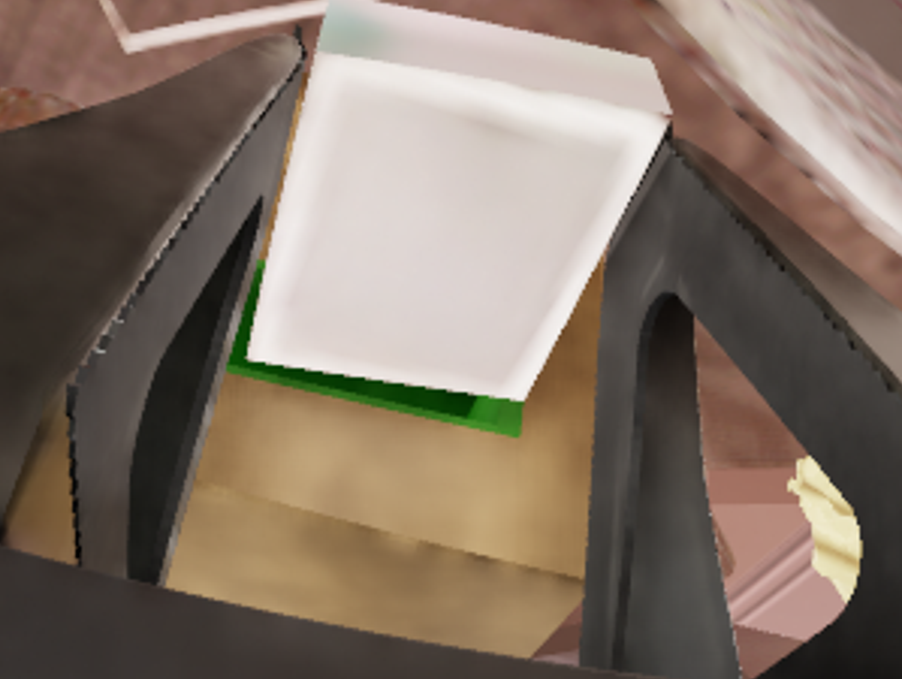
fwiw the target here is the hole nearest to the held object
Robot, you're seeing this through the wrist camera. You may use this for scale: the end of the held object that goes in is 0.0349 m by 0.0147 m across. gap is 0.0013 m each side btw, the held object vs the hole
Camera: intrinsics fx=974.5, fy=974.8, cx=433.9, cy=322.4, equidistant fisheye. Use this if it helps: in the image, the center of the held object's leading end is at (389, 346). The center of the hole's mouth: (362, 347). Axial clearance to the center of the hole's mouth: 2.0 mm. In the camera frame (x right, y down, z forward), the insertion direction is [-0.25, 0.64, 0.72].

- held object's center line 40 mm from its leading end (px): (486, 79)
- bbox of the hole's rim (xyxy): [205, 265, 507, 420]
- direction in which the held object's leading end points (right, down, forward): [-0.27, 0.68, 0.68]
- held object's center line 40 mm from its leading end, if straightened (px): (480, 91)
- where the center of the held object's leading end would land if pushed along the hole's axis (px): (386, 356)
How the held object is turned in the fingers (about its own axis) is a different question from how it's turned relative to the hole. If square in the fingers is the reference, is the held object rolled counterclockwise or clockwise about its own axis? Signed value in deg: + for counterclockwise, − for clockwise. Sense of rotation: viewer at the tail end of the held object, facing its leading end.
1.3
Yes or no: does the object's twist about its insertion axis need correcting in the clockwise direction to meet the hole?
Yes
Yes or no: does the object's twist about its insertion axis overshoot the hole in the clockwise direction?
No
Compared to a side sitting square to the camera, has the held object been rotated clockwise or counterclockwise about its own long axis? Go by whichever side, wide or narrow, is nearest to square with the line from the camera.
counterclockwise
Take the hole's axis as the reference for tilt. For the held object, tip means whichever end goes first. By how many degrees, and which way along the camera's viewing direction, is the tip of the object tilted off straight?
3.7° toward the camera
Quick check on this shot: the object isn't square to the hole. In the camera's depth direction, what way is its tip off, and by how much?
Toward the camera, 3.7°
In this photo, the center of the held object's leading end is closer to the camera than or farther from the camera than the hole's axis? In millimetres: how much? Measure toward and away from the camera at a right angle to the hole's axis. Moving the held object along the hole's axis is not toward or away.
closer, 0.1 mm
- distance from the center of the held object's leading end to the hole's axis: 3.3 mm
